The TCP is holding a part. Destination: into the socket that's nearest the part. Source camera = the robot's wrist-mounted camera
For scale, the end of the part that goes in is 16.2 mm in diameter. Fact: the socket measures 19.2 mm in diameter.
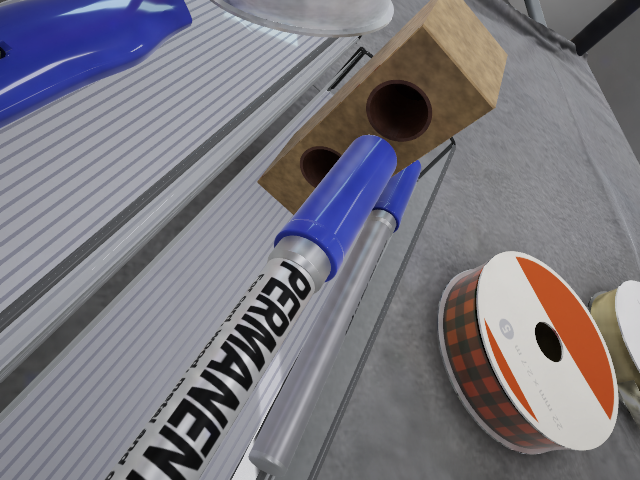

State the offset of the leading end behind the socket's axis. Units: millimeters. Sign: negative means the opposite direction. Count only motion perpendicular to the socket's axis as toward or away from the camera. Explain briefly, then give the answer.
Leading end at (373, 156), socket at (398, 112)
Gap along the axis ≈ 17.9 mm
Pushed straight in, it lands at (388, 127)
Its miss has a component of 17.8 px away from the viewer
Scale that way ≈ 2.7 px/mm
Offset = 17.8 / 2.7 = 6.6 mm
Answer: +6.6
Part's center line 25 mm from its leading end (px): (340, 204)
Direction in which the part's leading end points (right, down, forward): [0.43, -0.64, 0.64]
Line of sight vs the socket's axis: 31 degrees
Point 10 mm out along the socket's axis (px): (390, 127)
